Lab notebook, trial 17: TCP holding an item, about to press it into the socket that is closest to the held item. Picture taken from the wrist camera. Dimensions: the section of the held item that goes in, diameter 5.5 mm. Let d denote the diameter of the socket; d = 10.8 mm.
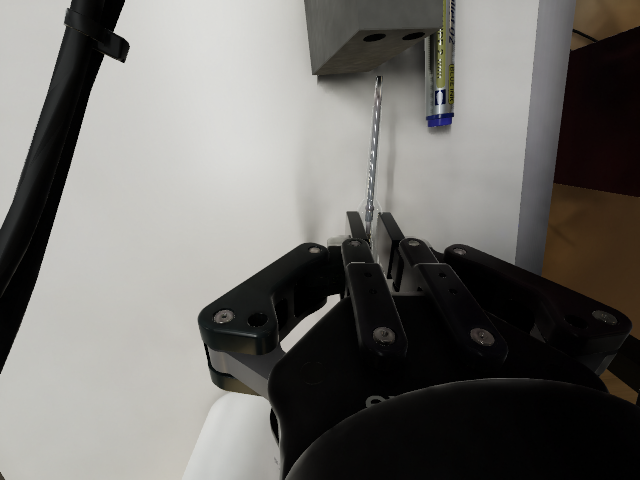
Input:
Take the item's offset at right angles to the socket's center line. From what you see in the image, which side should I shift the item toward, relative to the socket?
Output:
The left

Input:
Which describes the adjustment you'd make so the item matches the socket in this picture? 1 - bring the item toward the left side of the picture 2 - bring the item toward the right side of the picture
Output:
1

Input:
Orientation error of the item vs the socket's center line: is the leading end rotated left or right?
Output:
right

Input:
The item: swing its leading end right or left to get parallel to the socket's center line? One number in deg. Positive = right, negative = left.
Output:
-7.6

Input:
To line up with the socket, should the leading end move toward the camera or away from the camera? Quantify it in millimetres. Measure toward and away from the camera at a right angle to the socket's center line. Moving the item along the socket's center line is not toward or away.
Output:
toward, 2.2 mm

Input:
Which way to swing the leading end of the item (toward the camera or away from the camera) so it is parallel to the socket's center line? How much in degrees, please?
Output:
toward, 3.9 deg

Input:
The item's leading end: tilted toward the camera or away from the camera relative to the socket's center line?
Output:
away
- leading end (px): (379, 76)
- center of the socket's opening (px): (374, 37)
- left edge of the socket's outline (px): (363, 39)
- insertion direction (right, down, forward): [-0.11, -0.94, -0.31]
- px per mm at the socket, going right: 2.2
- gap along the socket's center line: 16.2 mm
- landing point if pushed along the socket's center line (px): (377, 38)
